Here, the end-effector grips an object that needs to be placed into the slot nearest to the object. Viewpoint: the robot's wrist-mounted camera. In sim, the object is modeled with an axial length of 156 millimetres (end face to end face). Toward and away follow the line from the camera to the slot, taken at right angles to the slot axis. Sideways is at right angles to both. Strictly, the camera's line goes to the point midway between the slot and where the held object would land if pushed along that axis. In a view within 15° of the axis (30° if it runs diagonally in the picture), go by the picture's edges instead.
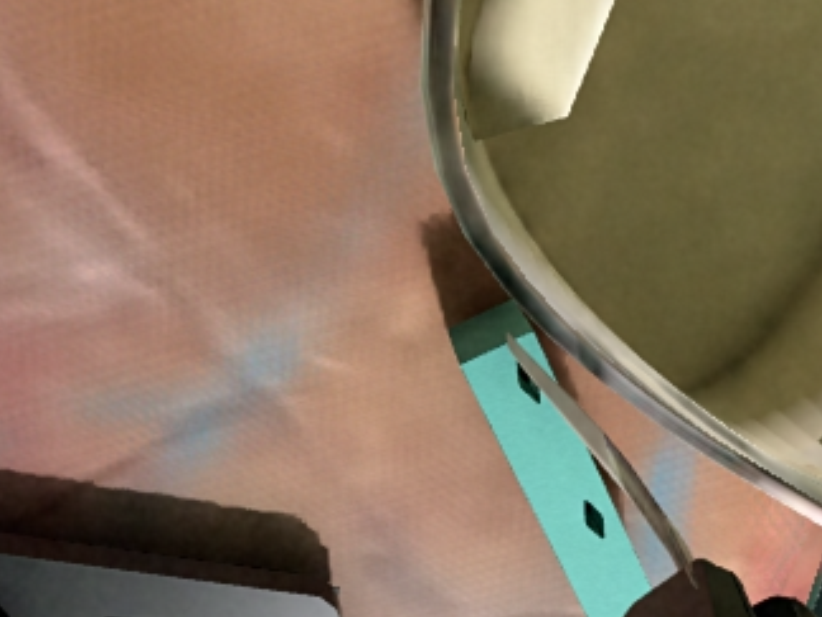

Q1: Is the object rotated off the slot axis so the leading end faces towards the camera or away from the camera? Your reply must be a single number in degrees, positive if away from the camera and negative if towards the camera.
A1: 4
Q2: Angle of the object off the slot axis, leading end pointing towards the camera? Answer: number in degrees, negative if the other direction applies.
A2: -4
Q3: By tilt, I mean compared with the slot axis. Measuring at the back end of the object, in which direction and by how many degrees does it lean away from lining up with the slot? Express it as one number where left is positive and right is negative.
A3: -2°
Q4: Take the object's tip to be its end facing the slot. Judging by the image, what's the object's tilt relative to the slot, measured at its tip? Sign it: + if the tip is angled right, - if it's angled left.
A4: -2°
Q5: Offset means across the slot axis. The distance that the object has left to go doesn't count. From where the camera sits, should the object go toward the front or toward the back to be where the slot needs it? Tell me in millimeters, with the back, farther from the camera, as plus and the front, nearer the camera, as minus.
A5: +9.7 mm
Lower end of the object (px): (512, 346)
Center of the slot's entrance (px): (528, 381)
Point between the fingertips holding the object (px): (722, 606)
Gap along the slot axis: 4.1 mm
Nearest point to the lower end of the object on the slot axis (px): (531, 386)
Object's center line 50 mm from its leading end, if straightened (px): (552, 420)
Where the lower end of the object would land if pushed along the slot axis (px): (509, 341)
